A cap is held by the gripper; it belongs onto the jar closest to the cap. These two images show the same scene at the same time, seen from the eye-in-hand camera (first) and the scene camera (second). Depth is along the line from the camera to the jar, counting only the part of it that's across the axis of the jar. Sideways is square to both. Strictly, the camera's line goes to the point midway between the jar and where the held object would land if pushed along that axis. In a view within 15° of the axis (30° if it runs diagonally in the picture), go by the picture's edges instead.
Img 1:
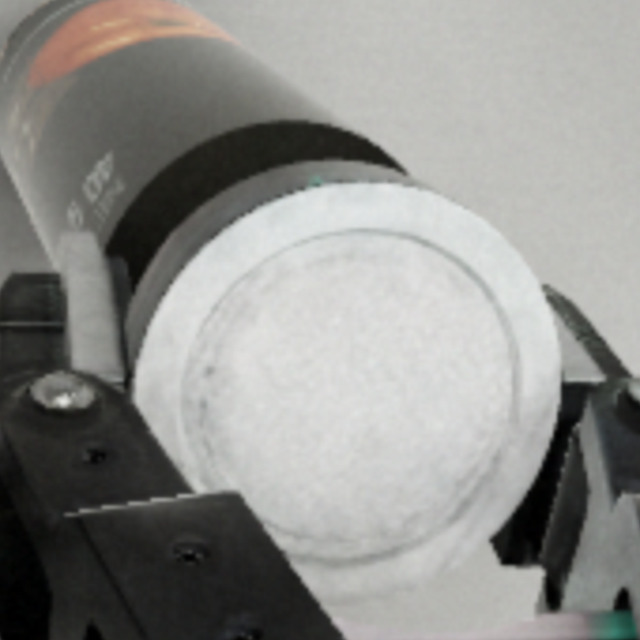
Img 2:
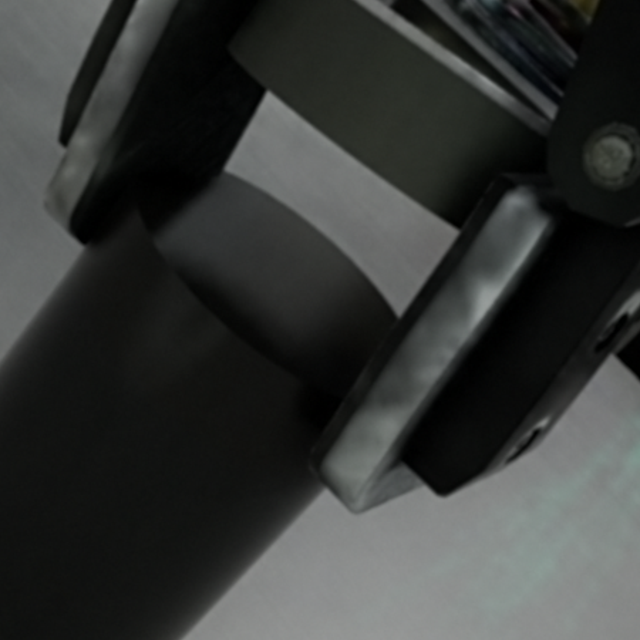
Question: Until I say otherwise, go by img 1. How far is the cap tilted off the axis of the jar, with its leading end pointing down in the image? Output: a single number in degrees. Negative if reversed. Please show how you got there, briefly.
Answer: Leading end at (323, 364)
10 mm back along its center line: (347, 395)
If it were straight, that would be at (358, 408)
The difference has a component of 13.5 px up in the image
At about 9.86 px/mm, that's 13.5 / 9.86 = 1.4 mm
Its rear end leans asin(1.4 / 10) = 8° that way, so its leading end points down in the image
Final answer: 8

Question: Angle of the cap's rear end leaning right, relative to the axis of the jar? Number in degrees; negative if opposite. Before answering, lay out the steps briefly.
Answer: Leading end at (323, 364)
10 mm back along its center line: (347, 395)
If it were straight, that would be at (358, 408)
The difference has a component of 11.9 px left
At about 10.16 px/mm, that's 11.9 / 10.16 = 1.2 mm
Its rear end leans asin(1.2 / 10) = 7° that way, so its leading end points right
Final answer: -7

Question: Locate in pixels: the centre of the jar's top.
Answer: (273, 299)

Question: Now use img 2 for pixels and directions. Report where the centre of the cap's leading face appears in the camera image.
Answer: (379, 153)

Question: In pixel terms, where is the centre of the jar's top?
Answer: (282, 274)

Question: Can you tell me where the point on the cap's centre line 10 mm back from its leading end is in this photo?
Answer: (436, 77)

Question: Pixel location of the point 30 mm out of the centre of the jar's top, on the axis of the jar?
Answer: (454, 69)

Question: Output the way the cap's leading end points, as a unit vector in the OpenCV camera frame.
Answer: [-0.57, 0.79, 0.25]

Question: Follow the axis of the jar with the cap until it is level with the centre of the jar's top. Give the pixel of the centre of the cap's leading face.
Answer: (280, 271)

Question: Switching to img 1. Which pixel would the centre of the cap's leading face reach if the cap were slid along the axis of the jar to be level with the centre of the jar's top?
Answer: (269, 297)

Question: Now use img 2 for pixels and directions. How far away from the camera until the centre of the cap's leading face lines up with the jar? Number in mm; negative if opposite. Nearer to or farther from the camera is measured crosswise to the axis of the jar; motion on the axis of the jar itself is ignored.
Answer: -0.5
